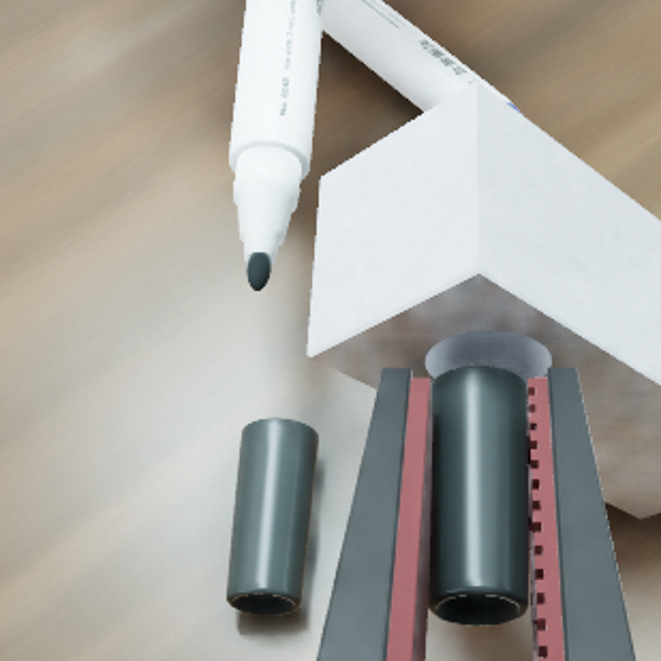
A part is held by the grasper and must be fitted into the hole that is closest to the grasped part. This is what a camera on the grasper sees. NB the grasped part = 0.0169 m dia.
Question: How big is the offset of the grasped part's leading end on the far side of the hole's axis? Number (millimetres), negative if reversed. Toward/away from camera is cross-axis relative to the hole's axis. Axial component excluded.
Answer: 2.3
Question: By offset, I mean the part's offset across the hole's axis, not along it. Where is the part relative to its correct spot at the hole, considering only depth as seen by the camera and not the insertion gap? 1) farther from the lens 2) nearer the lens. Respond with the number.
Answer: 1
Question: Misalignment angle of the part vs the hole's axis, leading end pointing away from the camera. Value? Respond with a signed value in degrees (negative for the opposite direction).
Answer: 2
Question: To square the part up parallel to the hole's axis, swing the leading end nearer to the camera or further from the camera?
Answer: Nearer
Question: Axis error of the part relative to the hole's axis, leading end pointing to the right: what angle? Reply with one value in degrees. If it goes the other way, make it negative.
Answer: 1
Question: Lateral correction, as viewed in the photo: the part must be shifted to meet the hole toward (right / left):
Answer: Right
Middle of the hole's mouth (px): [488, 363]
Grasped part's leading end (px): [479, 390]
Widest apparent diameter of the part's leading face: 101 px
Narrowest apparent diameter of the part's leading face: 51 px
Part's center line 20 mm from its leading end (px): [478, 500]
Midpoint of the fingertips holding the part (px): [479, 437]
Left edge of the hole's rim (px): [425, 363]
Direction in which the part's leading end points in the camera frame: [0.02, -0.82, 0.58]
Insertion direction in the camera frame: [0.00, -0.84, 0.54]
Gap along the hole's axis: 4.0 mm
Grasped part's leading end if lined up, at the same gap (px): [488, 384]
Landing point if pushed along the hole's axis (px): [478, 369]
